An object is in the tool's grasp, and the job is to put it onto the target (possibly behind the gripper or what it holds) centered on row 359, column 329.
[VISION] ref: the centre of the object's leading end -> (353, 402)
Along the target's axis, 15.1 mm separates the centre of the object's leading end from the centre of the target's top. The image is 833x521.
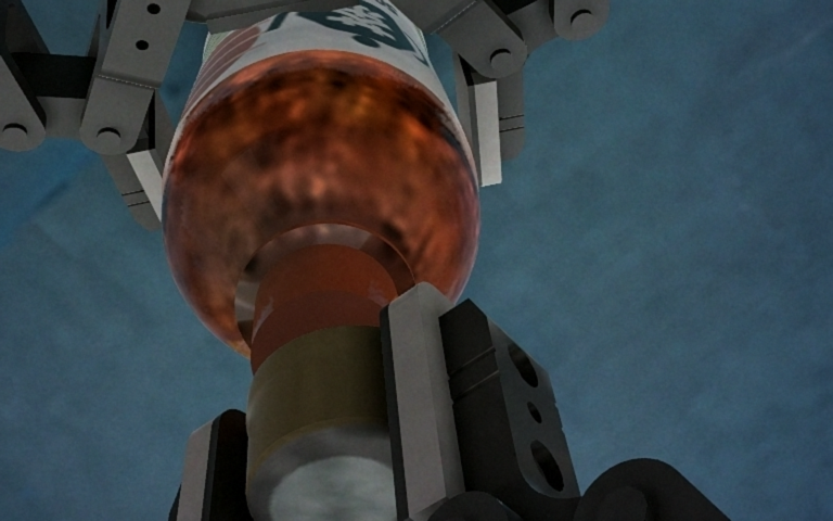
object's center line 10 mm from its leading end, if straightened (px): (357, 443)
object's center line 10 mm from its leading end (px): (355, 455)
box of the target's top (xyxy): [250, 289, 407, 422]

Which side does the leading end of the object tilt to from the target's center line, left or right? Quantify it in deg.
1.9 degrees right

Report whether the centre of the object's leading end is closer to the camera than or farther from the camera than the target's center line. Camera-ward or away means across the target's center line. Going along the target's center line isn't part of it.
closer

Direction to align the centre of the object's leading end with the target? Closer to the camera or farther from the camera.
farther
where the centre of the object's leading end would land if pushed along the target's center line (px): (349, 348)
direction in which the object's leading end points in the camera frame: [-0.07, -0.62, 0.78]
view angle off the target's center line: 32.0 degrees
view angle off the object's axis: 46.4 degrees

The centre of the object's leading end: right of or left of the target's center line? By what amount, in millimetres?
3 mm right
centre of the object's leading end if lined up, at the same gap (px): (331, 413)

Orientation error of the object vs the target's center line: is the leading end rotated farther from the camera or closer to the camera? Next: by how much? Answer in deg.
11.9 degrees closer

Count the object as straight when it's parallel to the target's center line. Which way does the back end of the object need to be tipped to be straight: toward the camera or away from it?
The back end needs to be tipped toward the camera.
